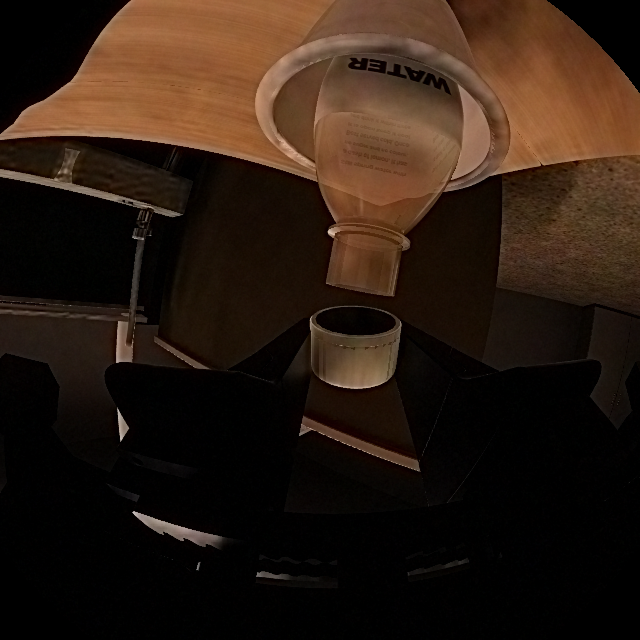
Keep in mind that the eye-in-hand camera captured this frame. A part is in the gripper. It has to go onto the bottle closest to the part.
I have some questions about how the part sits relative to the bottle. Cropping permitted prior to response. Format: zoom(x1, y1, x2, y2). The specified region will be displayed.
zoom(290, 230, 430, 370)
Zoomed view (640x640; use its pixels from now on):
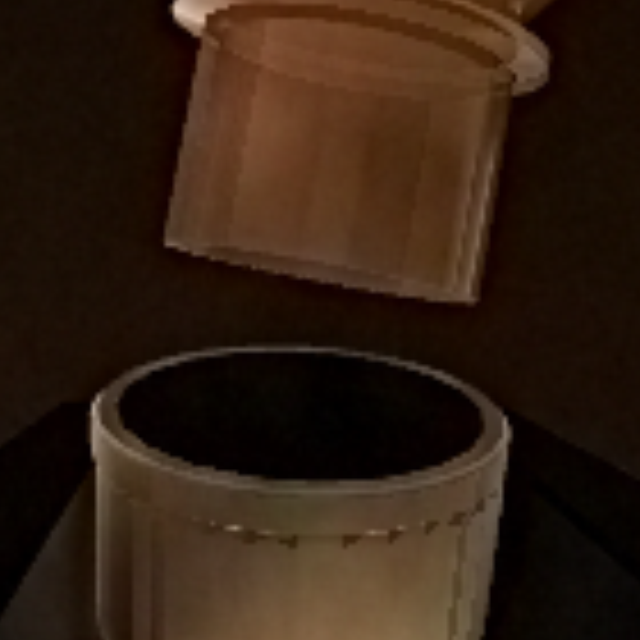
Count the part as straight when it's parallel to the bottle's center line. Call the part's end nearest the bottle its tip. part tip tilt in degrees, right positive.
-8
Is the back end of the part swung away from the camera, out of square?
Yes
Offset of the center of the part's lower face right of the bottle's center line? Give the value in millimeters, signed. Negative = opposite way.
0.5
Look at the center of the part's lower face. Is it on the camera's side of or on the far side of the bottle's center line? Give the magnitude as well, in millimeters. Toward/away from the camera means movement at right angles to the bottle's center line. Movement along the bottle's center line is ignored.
Can't tell exactly from this view: somewhere between 11.0 mm to the camera's side and 11.0 mm to the far side. I'd look again from closer, or from another side.
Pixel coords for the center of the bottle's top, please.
(320, 273)
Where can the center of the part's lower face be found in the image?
(301, 406)
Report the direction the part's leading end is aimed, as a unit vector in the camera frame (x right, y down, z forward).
[0.00, -0.94, -0.35]
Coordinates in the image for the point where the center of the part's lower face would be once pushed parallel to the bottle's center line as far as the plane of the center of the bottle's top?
(326, 273)
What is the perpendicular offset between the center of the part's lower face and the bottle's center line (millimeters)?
0.8 mm
